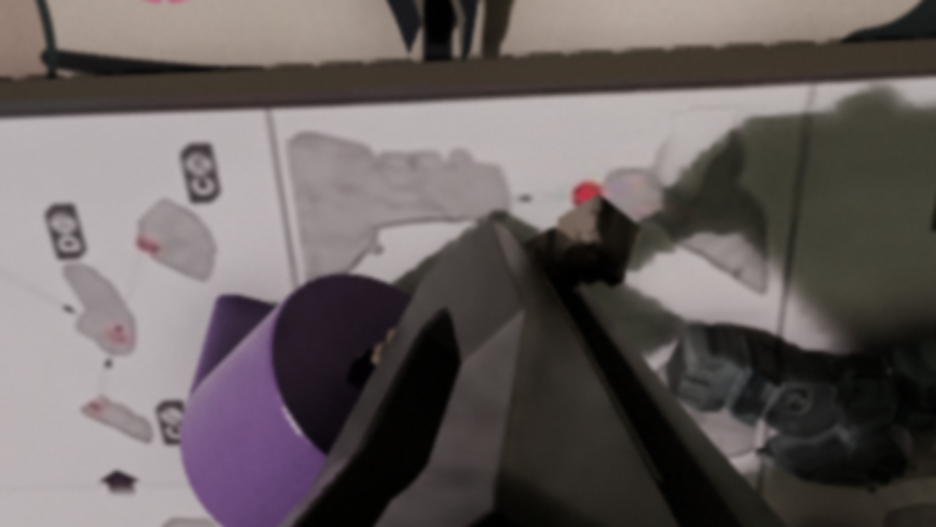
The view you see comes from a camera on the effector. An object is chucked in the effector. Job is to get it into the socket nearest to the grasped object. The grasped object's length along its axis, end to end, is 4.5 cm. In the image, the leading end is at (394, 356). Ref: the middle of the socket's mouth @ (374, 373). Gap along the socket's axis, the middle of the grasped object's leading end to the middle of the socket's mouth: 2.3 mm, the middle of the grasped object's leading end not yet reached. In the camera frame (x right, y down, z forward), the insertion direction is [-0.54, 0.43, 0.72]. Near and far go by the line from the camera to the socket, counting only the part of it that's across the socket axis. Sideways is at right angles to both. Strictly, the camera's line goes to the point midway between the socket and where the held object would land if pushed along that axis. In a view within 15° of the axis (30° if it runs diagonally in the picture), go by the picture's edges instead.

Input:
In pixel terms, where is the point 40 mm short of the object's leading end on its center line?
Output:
(587, 244)

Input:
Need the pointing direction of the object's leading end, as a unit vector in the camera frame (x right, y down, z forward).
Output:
[-0.60, 0.35, 0.73]

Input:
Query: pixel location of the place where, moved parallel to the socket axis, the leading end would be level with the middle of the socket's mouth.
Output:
(385, 362)

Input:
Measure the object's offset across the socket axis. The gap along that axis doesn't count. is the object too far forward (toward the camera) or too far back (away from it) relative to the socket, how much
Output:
too far back, 3 mm

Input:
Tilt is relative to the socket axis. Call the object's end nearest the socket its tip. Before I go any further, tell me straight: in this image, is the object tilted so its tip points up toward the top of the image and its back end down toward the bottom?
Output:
Yes
